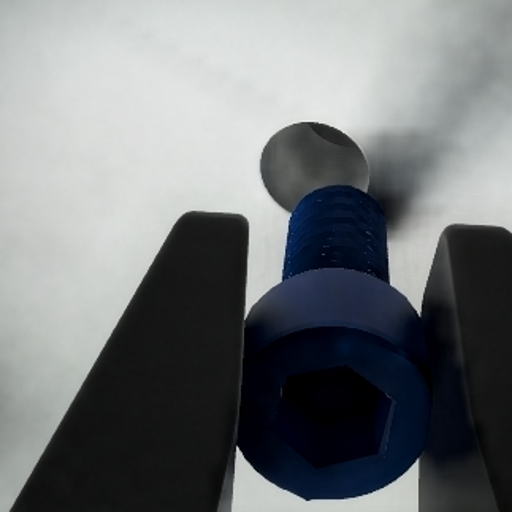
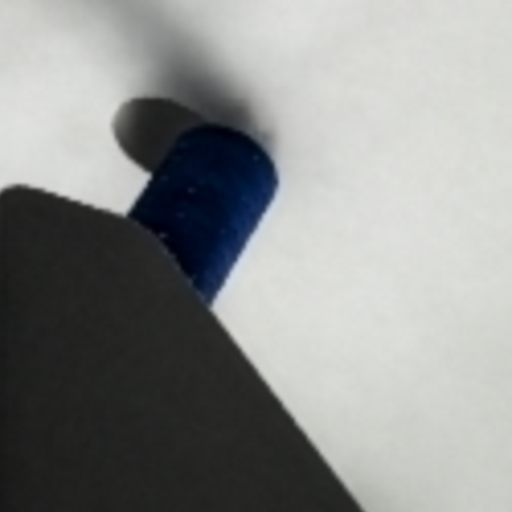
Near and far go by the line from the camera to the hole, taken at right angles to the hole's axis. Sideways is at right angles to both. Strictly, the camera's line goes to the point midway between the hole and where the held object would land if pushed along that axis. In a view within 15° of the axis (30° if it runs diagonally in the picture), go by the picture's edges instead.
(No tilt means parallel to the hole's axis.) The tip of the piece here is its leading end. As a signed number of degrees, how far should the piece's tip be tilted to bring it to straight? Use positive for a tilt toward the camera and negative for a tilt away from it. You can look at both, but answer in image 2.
+11.7°

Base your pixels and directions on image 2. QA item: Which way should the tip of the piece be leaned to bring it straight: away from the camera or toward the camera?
The tip should be leaned 11.7° toward the camera.

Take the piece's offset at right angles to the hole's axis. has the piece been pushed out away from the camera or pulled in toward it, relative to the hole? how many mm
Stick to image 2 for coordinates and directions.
pulled in toward the camera, 1.8 mm

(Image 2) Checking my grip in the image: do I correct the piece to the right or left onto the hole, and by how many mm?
Left, 4.4 mm

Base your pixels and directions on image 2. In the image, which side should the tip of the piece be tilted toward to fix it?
Left
